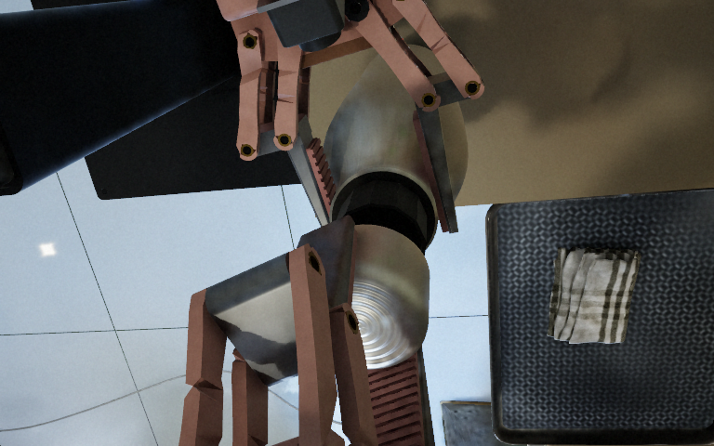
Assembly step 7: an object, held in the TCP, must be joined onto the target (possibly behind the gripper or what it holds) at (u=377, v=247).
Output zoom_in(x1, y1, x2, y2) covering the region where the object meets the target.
zoom_in(260, 170, 450, 360)
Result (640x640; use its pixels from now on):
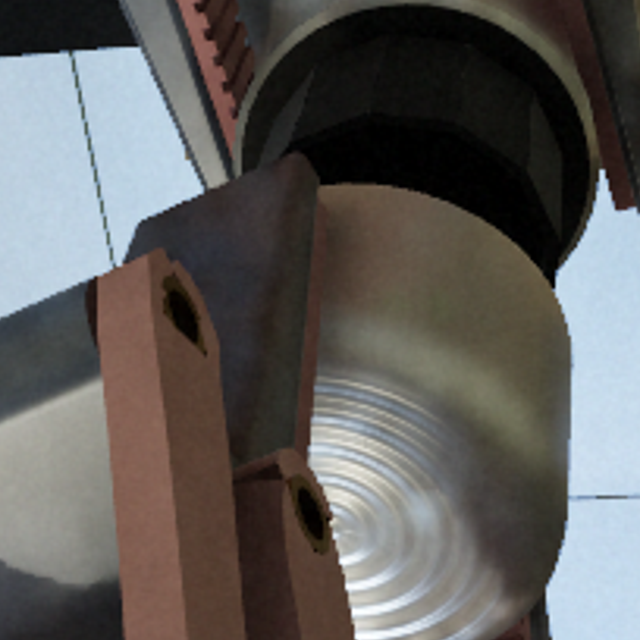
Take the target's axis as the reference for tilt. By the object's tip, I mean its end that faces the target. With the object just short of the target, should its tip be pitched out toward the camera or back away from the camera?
Back away from the camera
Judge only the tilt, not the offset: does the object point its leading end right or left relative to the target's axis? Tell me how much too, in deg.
2.8° right
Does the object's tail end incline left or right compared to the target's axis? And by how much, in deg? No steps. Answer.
2.8° left
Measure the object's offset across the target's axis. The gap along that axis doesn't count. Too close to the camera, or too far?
Too far.
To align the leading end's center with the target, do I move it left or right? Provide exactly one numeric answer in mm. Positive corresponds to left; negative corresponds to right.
-0.3
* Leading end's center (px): [377, 345]
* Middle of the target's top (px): [395, 262]
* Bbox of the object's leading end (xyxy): [188, 181, 572, 493]
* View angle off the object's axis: 39.0°
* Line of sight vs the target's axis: 27.6°
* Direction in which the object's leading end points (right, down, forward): [0.19, -0.53, 0.82]
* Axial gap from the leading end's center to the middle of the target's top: 17.6 mm
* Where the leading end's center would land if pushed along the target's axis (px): [390, 274]
